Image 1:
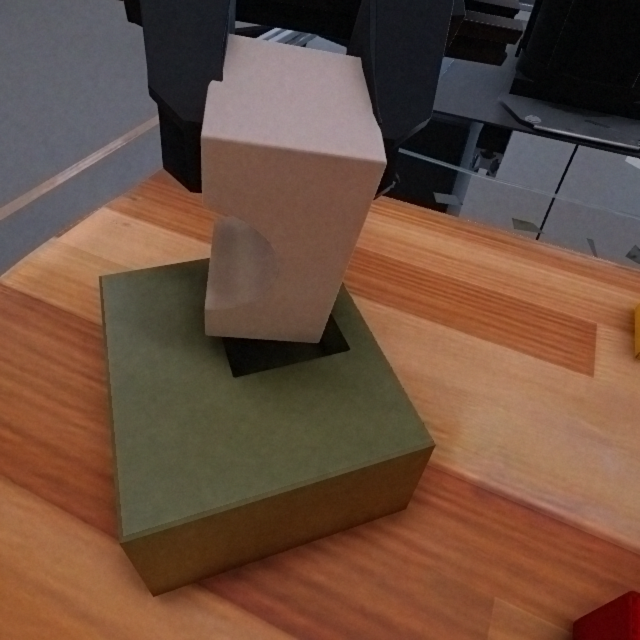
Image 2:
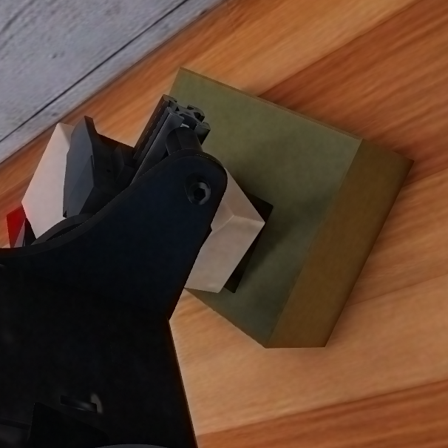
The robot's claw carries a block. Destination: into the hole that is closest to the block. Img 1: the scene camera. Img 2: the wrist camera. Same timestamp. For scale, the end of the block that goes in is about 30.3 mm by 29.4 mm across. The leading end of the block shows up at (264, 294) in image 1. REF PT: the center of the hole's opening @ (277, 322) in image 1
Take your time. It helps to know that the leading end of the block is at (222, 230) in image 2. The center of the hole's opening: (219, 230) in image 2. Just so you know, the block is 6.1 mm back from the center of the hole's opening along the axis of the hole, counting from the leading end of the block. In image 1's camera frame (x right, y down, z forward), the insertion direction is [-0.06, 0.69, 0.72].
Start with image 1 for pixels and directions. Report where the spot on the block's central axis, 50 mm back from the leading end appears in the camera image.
(291, 151)
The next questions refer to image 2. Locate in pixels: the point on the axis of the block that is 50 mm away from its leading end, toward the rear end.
(88, 203)
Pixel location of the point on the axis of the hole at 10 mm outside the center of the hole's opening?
(201, 227)
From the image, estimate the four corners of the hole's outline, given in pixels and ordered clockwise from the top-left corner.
(206, 170), (273, 205), (233, 295), (171, 252)
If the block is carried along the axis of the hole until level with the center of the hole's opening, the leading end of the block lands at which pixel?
(233, 232)
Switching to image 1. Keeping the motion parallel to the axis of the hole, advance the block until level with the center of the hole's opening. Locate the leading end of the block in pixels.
(265, 310)
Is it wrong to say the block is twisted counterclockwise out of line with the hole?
Yes
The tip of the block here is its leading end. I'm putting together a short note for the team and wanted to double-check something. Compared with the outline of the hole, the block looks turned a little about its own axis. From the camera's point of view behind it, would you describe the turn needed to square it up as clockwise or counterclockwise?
Counterclockwise
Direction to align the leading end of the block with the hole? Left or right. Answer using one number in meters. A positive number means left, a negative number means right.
-0.0035
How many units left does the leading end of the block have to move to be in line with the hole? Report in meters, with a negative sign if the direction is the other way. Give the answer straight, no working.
-0.0035
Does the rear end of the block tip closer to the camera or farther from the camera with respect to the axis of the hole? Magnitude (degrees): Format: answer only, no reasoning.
closer, 13°
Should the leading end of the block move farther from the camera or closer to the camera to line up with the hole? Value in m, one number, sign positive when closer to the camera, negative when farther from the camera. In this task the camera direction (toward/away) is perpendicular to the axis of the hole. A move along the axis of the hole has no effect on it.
0.0049
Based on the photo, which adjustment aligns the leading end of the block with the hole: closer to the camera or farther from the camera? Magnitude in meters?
closer, 0.0049 m
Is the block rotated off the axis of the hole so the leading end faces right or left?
left
